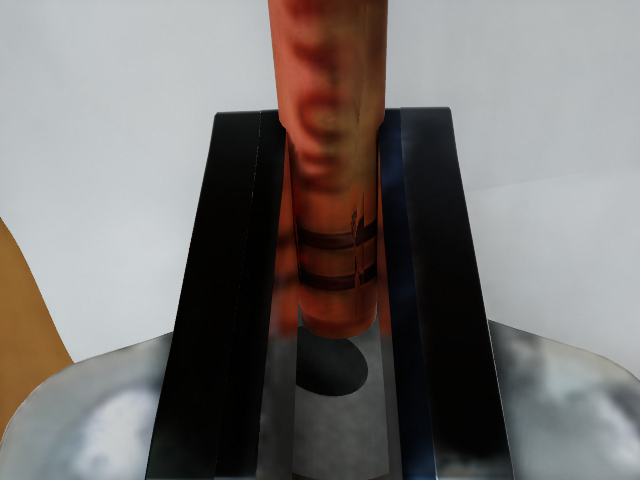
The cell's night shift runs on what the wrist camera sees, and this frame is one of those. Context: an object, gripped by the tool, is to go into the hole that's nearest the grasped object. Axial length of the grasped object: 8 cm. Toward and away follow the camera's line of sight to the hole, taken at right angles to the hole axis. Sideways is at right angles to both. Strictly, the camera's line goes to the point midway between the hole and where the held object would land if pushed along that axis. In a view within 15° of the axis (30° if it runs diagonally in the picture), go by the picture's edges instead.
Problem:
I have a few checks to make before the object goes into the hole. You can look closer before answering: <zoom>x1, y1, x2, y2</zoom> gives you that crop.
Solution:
<zoom>170, 70, 520, 420</zoom>
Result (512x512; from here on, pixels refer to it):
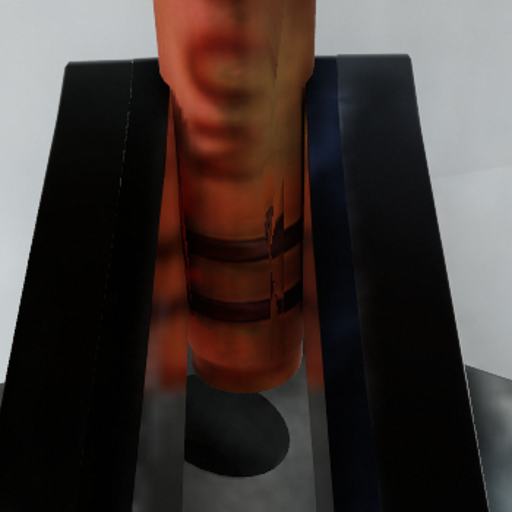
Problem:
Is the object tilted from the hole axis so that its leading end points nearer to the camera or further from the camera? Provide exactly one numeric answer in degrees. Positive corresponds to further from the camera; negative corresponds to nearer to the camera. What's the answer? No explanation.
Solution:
9
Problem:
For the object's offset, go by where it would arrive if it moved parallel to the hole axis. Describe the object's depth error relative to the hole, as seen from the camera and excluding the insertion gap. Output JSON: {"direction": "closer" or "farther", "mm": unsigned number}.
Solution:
{"direction": "farther", "mm": 2.0}
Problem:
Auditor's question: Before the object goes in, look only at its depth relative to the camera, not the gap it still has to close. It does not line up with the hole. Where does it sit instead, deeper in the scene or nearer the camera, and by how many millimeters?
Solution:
Deeper in the scene, 2.0 mm
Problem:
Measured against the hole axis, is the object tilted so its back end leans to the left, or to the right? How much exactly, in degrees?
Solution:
19° left
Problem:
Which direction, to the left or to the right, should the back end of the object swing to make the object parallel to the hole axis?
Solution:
right
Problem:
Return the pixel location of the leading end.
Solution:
(246,361)
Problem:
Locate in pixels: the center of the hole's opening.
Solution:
(221,423)
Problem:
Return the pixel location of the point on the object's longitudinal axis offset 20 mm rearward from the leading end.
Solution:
(239,184)
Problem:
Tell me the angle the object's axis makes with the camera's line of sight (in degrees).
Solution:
39
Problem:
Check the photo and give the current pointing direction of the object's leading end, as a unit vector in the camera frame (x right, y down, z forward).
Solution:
[0.04, 0.71, 0.70]
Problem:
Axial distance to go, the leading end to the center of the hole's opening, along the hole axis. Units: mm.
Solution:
6.4 mm
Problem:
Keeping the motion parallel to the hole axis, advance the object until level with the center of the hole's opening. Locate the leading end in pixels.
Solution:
(223,405)
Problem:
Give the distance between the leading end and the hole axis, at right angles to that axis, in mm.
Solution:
2.1
